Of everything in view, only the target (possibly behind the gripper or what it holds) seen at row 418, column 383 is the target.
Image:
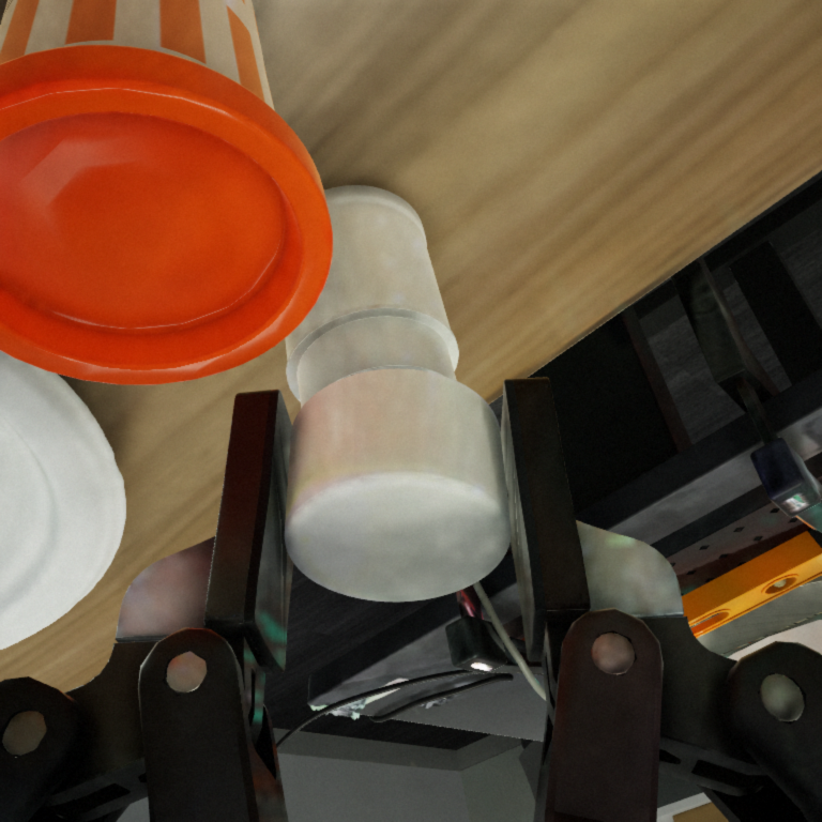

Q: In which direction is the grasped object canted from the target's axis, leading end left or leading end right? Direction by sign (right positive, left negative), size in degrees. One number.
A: 7.4

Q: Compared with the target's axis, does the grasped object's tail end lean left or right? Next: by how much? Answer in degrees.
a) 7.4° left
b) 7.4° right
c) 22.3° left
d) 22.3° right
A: a

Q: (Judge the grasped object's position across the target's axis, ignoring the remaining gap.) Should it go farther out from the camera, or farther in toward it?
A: Farther out from the camera, 17.9 mm.

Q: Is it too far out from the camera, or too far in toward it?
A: Too far in toward the camera, 17.9 mm.

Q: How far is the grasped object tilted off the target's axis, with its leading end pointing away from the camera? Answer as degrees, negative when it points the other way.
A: 6.4

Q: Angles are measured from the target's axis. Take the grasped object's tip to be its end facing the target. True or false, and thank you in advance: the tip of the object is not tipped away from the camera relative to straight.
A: False

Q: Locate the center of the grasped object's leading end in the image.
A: (395, 441)

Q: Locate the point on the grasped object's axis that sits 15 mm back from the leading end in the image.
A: (397, 520)

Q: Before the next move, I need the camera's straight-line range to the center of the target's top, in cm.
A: 16.4 cm

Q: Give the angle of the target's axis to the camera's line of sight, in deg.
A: 54.2

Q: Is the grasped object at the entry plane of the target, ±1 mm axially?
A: No

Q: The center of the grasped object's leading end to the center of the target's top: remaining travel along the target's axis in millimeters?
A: 17.8 mm

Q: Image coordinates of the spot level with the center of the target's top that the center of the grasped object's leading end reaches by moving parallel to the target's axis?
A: (379, 355)

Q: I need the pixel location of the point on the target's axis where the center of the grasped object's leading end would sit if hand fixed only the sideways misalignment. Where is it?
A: (398, 500)

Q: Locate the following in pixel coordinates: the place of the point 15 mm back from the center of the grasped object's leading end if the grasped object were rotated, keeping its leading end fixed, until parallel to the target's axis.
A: (411, 524)
